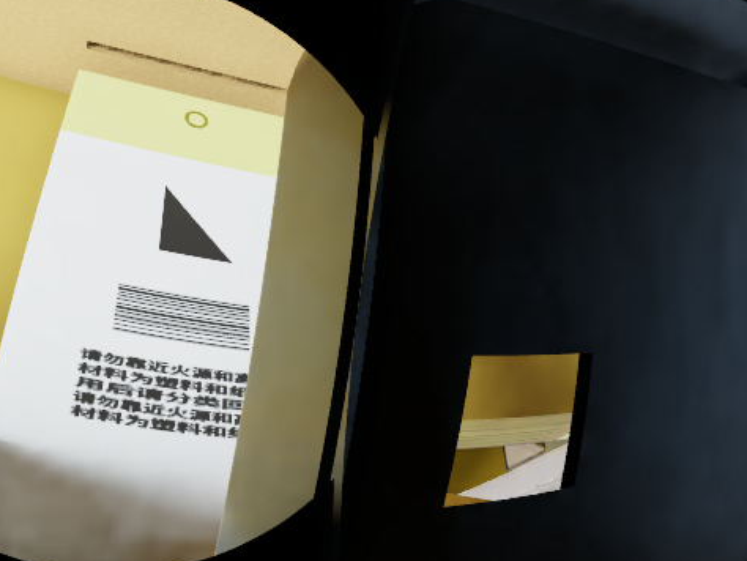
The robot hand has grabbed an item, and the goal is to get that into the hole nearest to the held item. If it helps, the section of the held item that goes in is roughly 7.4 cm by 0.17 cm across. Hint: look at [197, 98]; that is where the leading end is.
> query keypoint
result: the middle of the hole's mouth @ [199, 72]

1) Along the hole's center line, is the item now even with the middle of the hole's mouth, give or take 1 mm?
no
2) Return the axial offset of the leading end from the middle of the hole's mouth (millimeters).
16.0
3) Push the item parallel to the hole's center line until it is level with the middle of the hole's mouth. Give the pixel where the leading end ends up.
[200, 66]
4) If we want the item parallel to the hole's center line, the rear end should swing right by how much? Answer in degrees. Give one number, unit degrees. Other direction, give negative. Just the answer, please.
0
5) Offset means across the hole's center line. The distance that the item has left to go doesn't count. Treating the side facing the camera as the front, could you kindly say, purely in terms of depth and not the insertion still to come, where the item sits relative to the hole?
In front of it
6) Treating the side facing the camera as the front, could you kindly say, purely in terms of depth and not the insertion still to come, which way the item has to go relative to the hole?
Toward the back
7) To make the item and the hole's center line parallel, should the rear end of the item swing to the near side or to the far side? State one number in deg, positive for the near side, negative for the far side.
1
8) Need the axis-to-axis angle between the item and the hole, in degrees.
1
